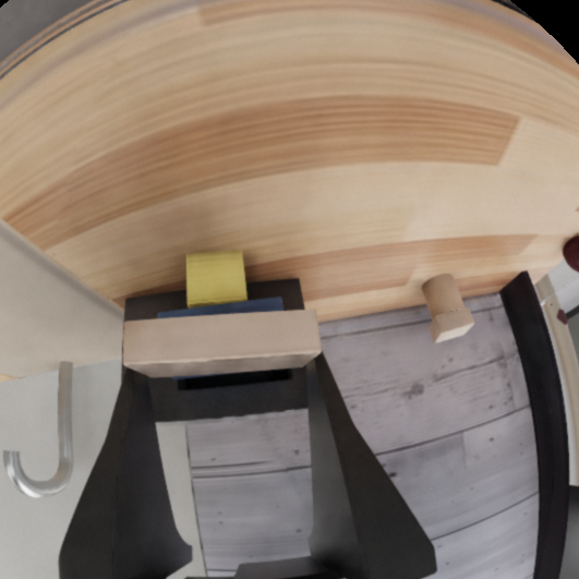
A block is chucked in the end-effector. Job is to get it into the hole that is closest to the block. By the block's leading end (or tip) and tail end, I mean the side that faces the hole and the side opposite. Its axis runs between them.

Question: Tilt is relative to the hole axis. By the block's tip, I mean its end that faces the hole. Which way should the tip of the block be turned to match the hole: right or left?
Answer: Right

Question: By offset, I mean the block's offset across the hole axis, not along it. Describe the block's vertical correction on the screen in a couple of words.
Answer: Move it up

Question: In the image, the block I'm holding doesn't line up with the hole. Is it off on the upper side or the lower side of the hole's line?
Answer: lower

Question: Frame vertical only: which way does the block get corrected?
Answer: Toward the top

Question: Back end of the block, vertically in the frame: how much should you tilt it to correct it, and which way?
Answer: 5°, up

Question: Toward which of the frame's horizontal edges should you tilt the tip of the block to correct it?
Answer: Toward the bottom edge

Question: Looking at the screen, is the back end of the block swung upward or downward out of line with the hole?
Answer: downward
